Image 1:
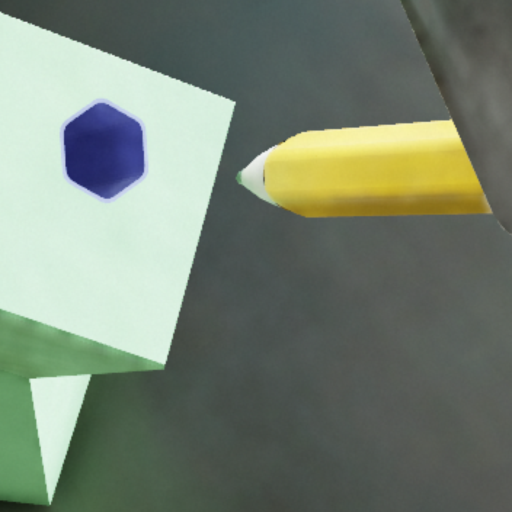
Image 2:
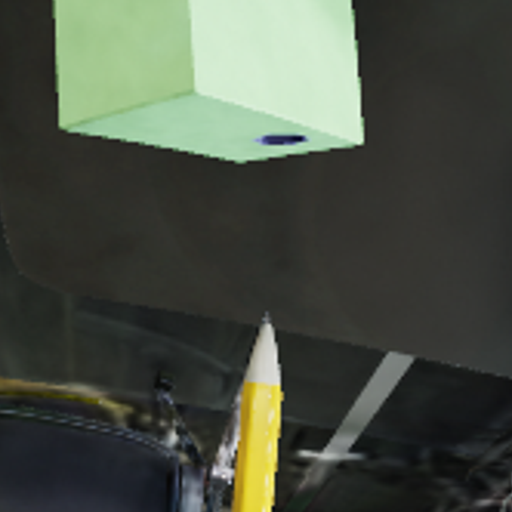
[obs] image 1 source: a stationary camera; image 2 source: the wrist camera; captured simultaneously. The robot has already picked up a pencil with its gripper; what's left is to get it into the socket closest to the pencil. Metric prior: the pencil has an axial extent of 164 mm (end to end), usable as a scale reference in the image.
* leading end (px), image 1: (238, 178)
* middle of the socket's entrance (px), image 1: (104, 150)
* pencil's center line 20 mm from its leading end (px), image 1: (326, 174)
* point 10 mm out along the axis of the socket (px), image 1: (146, 141)
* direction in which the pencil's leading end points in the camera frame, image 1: [-0.35, -0.06, 0.94]
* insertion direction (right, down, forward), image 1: [-0.41, 0.01, 0.91]
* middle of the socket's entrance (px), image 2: (281, 139)
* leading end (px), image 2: (267, 310)
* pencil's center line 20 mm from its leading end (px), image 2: (259, 416)
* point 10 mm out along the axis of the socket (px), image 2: (284, 192)
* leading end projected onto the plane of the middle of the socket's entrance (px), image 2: (260, 144)
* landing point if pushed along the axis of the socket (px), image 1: (98, 204)
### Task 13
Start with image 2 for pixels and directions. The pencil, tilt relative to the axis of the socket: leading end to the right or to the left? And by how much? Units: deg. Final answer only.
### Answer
6° right
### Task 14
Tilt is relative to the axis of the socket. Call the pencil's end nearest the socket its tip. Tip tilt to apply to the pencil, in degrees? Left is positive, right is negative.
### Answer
+6°
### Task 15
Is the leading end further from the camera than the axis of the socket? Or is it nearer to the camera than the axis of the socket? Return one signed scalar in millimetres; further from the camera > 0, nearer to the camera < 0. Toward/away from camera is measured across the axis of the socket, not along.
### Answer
+4
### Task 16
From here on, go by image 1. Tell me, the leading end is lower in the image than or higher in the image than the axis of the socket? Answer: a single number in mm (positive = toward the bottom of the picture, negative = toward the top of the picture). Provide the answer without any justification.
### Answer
+5
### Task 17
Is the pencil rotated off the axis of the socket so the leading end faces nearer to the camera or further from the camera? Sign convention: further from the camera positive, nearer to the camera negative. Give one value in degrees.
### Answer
+5
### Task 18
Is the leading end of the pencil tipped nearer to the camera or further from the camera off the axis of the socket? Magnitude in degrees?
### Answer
5° further
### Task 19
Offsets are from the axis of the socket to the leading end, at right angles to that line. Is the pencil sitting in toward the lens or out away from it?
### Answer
in
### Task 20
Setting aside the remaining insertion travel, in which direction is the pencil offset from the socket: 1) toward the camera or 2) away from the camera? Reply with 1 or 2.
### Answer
1
